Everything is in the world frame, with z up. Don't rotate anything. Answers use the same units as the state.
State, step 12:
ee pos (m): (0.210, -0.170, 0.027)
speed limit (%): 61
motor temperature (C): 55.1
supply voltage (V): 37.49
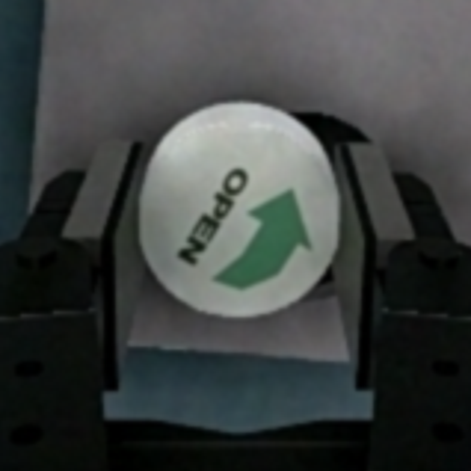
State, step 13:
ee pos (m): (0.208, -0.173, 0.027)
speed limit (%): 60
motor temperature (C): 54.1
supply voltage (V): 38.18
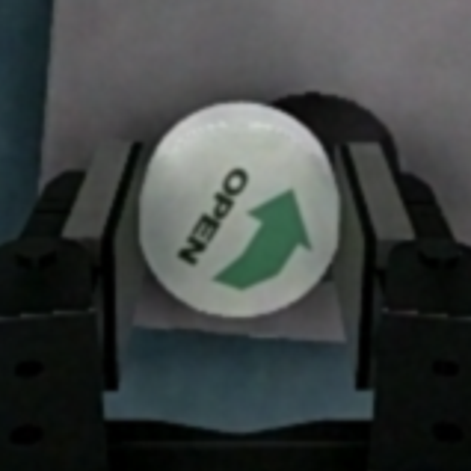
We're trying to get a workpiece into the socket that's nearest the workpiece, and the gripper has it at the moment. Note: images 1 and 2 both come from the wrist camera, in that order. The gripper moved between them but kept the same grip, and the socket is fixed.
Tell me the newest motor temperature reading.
54.1 C
